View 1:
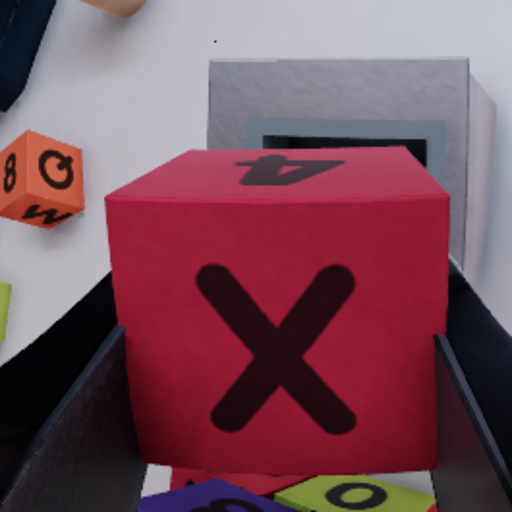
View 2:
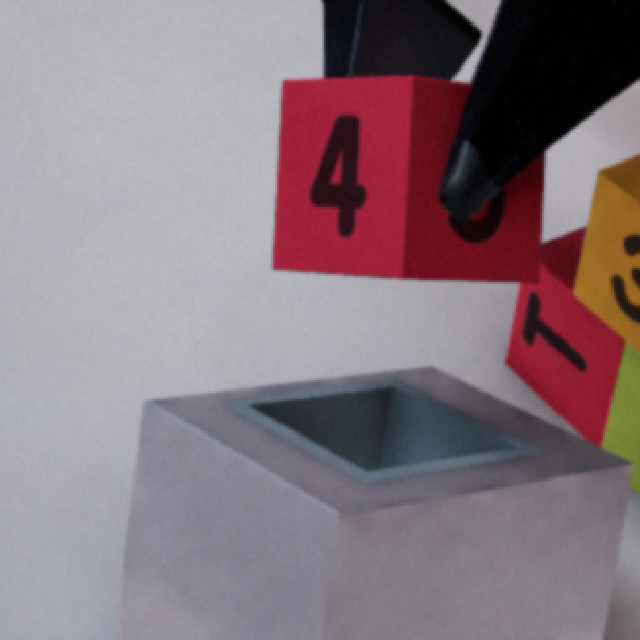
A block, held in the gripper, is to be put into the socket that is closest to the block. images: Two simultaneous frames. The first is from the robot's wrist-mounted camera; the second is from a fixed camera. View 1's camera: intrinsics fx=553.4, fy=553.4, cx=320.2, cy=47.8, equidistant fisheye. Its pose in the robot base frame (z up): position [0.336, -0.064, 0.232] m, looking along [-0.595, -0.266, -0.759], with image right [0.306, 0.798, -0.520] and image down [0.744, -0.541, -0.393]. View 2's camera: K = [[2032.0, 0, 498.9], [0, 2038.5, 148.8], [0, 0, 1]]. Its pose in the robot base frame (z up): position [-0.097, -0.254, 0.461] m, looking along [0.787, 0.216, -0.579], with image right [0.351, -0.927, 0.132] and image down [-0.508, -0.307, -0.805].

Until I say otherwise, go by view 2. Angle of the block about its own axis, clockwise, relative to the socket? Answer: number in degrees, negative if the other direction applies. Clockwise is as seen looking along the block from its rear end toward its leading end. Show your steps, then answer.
Across its leading end, its midline runs from (334, 274) to (472, 278)
Matched to the socket, that would run from (331, 274) to (475, 278)
So it's rolled about 2° anticlockwise
Answer: -2
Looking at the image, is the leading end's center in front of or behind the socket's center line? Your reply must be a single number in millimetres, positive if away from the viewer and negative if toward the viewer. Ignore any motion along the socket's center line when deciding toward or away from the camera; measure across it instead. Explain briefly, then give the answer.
View 2: leading end at (405, 276), socket at (381, 426)
View 1: leading end at (298, 252), socket at (340, 220)
Let g be the gap along the axis, d the offset away from view 2's camera, and s the offset to the right in view 2
s ≈ 0.7 mm
In view 2 it looks 39.3 mm out along the axis: 0.95 g + 0.32 d = 39.3
In view 1 it looks -0.2 mm across the axis (down is positive): 0.99 d + 0.1 s = -0.2
Solving: g = 41.5 mm, d = -0.3 mm
Answer: -0.3
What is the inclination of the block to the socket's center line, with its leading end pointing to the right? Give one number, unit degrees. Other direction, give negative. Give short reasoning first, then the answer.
Leading end at (405, 276)
50 mm back along its center line: (415, 86)
If it were straight, that would be at (433, 89)
The difference has a component of 17.9 px to the left
At about 3.84 px/mm, that's 17.9 / 3.84 = 4.7 mm
Its rear end leans asin(4.7 / 50) = 5° that way, so its leading end points to the right
Answer: 5
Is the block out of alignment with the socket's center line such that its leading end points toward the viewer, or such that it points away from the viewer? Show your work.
If it were straight, the block would be seen about 76° from end-on
It's seen about 89° from end-on
Its rear end leans 89 - 76 = 13° away from the viewer, so its leading end points toward the viewer
Answer: Toward
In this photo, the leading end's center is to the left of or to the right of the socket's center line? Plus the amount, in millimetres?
0.7 mm right
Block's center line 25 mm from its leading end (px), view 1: (290, 294)
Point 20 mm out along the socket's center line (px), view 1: (324, 233)
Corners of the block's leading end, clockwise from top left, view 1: (188, 149), (405, 145), (404, 342), (202, 342)
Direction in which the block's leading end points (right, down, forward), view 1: [0.02, 0.04, 1.00]
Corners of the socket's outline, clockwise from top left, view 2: (247, 405), (393, 386), (515, 447), (366, 471)
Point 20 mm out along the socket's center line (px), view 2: (391, 354)
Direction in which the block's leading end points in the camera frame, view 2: [-0.05, 1.00, -0.04]
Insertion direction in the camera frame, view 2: [-0.15, 0.97, 0.18]
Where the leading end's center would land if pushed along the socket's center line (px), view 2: (383, 427)
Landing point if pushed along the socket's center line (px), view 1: (338, 221)
